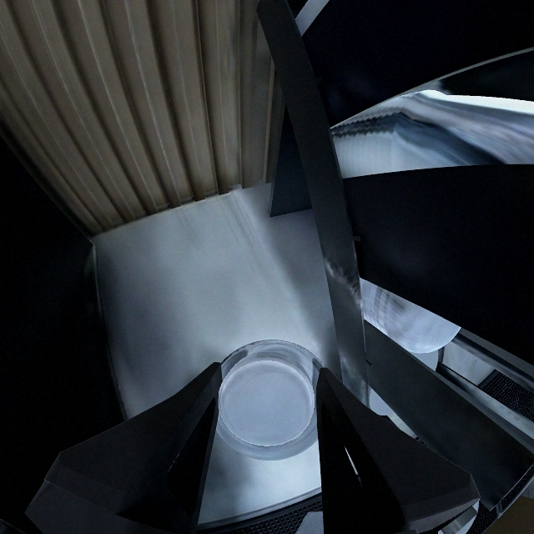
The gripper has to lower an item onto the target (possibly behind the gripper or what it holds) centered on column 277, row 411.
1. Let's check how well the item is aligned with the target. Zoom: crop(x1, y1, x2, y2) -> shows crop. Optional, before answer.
crop(160, 300, 370, 510)
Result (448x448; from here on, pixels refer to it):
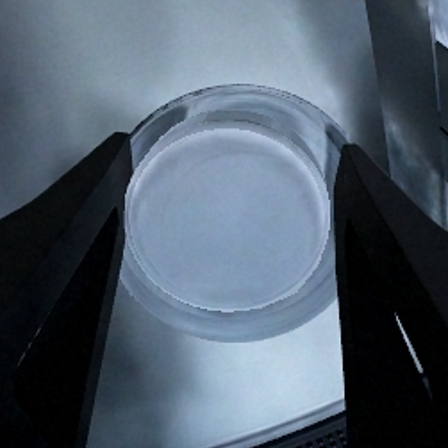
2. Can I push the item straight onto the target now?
Not yet. Tilt the item's rear end 3° to the right and 7° toward the top of the picture, pivoting on its leading end. Move the item 0.0052 m to the right and 0.0102 m toward the bottom of the picture. Then slide it straight on.
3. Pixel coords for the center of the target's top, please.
(250, 238)
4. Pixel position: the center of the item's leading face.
(231, 200)
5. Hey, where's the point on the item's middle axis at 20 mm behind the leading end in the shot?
(232, 221)
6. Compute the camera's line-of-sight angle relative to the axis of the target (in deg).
10°
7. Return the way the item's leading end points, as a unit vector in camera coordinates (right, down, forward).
[0.00, 0.27, 0.96]
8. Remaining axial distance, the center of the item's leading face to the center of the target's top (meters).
Unclear from nearly end-on: about 0.0000 to 0.0130 m. A look from the side would settle it.
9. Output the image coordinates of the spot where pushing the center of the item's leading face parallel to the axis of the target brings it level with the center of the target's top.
(228, 197)
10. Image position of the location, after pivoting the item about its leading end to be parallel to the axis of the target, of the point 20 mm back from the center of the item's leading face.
(238, 208)
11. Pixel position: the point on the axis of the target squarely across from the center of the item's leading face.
(255, 244)
